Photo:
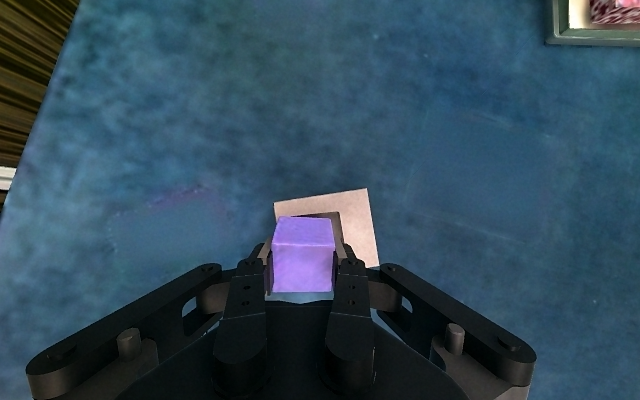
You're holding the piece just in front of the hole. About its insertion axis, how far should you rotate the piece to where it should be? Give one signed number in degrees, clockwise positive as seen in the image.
-10°
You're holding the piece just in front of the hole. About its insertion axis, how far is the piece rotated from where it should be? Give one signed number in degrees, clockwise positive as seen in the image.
+10°
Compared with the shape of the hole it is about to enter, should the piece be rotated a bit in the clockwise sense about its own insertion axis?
No
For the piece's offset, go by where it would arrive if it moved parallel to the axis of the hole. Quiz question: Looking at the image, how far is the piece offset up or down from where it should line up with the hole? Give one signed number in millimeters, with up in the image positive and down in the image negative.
+3 mm
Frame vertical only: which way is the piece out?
Toward the top
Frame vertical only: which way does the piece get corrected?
Toward the bottom
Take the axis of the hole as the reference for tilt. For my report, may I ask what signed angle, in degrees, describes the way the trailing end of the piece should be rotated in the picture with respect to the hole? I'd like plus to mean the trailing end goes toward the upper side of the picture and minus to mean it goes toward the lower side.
+27°
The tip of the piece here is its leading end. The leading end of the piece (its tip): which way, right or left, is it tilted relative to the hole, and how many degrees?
Left, 2°
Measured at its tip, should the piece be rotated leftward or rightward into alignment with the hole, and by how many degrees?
Rightward, 2°
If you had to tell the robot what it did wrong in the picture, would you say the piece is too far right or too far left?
I'd say it's too far left.
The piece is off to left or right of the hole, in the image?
Left
